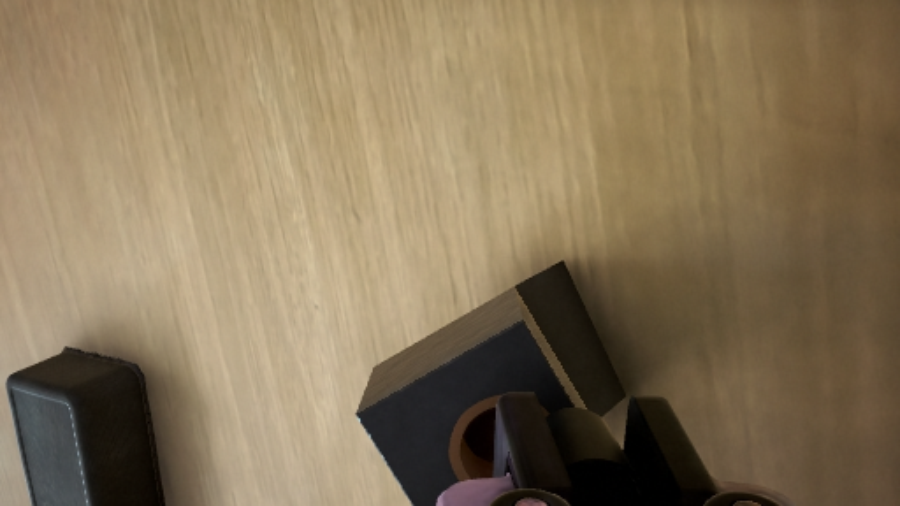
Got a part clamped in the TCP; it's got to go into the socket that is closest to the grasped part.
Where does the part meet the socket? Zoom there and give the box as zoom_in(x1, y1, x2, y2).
zoom_in(430, 186, 750, 506)
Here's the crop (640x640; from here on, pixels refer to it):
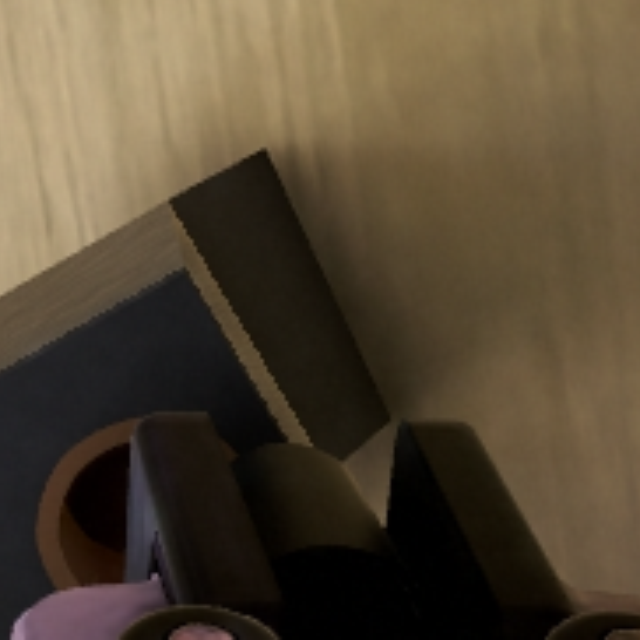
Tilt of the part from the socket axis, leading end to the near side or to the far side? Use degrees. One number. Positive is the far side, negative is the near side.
-8
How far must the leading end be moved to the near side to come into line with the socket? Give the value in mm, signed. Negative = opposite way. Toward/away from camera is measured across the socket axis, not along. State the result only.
-2
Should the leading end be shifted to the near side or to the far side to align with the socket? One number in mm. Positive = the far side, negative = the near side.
2
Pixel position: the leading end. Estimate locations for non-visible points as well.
(281, 517)
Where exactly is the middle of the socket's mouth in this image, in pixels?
(151, 528)
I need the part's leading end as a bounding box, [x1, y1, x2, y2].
[198, 440, 364, 591]
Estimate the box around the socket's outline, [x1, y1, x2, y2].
[58, 438, 244, 617]
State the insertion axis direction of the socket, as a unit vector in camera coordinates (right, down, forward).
[0.02, -0.14, 0.99]
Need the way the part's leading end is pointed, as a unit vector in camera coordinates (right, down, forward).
[-0.04, -0.28, 0.96]
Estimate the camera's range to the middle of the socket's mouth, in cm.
19.1 cm
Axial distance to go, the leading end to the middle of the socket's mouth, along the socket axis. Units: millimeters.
8 mm
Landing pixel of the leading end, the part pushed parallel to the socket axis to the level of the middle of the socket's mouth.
(272, 489)
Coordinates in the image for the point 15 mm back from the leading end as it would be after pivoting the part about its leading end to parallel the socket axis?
(299, 577)
